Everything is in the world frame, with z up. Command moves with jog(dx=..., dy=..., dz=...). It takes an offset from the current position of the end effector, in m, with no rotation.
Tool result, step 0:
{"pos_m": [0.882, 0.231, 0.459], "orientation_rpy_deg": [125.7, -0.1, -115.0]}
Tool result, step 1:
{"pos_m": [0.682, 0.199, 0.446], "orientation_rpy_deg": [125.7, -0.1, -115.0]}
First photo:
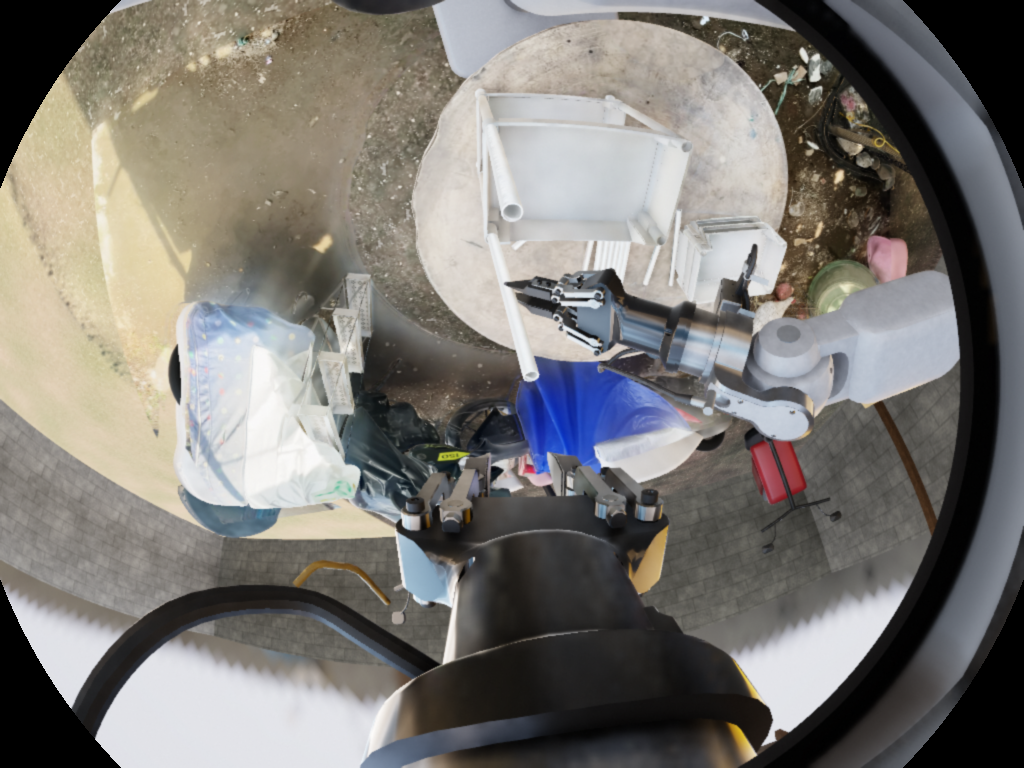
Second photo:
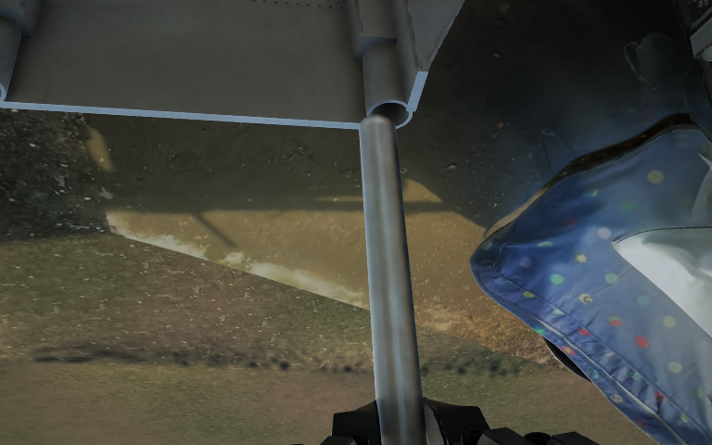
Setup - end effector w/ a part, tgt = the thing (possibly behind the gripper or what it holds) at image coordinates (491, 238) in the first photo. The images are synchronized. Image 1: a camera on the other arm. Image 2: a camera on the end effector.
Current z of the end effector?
0.446 m
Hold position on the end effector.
jog(dx=0.000, dy=0.000, dz=0.000)
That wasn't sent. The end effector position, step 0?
[0.882, 0.231, 0.459]
